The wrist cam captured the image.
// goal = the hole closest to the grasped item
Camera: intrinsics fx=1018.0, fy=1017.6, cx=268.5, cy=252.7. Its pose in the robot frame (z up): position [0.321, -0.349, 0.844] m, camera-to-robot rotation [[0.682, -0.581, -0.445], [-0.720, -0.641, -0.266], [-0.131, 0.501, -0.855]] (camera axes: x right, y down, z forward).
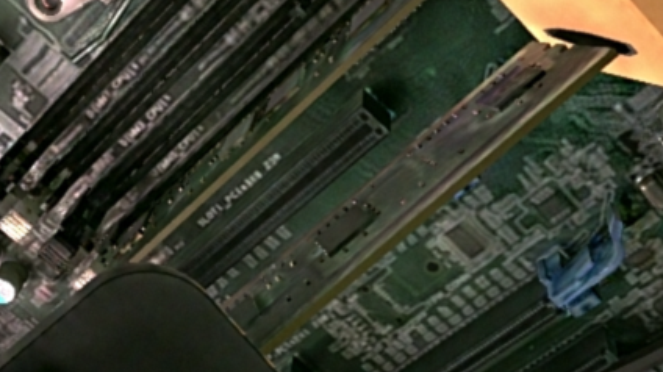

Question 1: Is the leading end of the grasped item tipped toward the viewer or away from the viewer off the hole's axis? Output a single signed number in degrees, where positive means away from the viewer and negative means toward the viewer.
6
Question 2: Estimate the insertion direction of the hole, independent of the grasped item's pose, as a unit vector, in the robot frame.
[0.94, 0.00, -0.34]
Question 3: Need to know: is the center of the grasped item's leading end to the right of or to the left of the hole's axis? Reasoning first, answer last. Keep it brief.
Leading end at (571, 47), hole at (585, 40)
Gap along the axis ≈ 2.1 mm
Pushed straight in, it lands at (581, 37)
Its miss has a component of 4.9 px to the left
Scale that way ≈ 6.16 px/mm
Offset = 4.9 / 6.16 = 0.8 mm
Answer: left
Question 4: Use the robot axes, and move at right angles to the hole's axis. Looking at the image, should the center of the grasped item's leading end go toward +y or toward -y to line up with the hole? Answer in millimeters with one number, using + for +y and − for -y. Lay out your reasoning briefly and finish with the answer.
Move to the right ≈ 0.8 mm, along [0.12, -0.94, 0.32]
Move away from the viewer ≈ -0.7 mm, along [-0.32, -0.34, -0.88]
y: 0.8 × -0.94 + -0.7 × -0.34 = -0.5 mm
Answer: -0.5
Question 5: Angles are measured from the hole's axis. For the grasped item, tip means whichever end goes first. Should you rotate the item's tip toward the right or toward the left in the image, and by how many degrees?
Toward the left, 5°
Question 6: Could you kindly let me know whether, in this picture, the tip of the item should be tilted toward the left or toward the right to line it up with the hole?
The tip should be tilted toward the left.
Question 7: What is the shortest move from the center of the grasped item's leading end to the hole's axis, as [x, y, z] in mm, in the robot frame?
[0.3, -0.5, 0.9]
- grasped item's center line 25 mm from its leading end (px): (454, 147)
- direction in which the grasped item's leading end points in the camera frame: [0.76, -0.65, -0.04]
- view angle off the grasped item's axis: 72 degrees
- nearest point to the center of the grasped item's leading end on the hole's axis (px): (575, 49)
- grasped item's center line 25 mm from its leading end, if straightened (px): (462, 158)
